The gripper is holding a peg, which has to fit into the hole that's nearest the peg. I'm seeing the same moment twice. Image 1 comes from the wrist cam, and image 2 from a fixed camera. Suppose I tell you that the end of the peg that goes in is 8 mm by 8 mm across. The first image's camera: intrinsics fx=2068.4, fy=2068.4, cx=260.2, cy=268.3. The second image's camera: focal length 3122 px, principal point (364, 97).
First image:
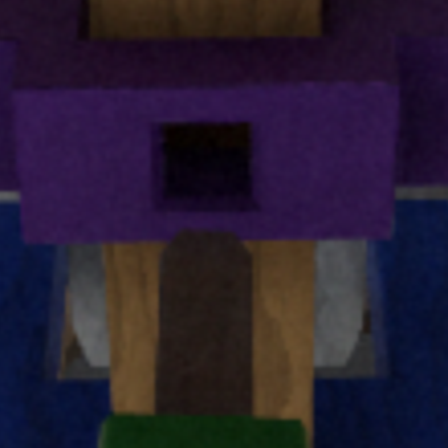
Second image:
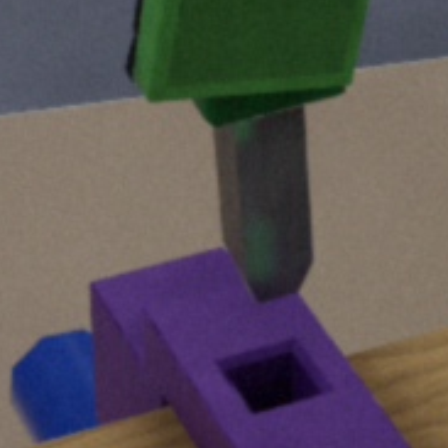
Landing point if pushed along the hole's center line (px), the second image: (271, 376)
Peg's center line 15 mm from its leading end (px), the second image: (262, 178)
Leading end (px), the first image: (205, 250)
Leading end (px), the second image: (270, 286)
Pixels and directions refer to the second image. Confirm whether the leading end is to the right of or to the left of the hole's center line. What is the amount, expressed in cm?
Left, 0.02 cm
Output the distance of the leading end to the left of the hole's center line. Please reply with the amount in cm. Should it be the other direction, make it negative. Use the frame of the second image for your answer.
0.02
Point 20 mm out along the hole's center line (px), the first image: (205, 296)
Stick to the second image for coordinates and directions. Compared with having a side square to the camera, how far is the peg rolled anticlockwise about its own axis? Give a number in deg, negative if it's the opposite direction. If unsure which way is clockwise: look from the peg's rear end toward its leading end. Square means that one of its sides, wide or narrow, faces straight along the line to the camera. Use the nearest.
18
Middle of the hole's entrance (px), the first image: (206, 166)
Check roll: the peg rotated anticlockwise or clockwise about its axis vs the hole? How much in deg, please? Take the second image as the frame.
Clockwise, 3°
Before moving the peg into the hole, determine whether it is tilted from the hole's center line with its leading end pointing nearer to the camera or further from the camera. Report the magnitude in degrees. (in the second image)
Further, 1°
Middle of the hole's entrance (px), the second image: (273, 376)
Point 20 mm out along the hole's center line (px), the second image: (272, 235)
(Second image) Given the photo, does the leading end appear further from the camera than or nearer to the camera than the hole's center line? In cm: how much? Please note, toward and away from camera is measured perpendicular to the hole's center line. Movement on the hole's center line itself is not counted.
Nearer, 0.01 cm
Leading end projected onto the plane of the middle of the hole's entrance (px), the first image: (206, 168)
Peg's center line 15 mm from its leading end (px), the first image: (204, 363)
